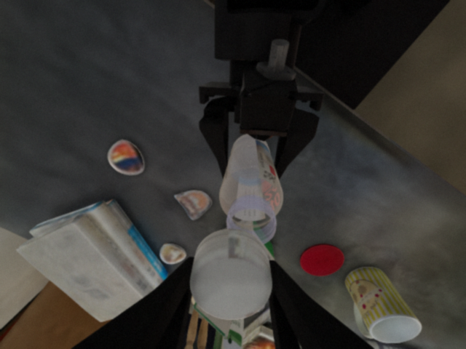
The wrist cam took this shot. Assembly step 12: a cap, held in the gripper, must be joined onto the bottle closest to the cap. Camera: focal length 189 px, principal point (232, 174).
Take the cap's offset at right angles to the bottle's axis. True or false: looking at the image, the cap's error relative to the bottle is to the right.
False
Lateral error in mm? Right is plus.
-12 mm
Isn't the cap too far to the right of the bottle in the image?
No
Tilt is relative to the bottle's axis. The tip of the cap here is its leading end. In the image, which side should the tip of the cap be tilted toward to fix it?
Right
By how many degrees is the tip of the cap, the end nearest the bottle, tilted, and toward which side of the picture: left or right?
4° to the left
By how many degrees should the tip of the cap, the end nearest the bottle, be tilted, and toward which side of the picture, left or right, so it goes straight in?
4° to the right
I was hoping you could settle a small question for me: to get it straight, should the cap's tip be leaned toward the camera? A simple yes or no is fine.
Yes
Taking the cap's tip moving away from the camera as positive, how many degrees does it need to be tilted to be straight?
-10°
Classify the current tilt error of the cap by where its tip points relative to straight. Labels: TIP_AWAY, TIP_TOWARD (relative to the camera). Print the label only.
TIP_AWAY
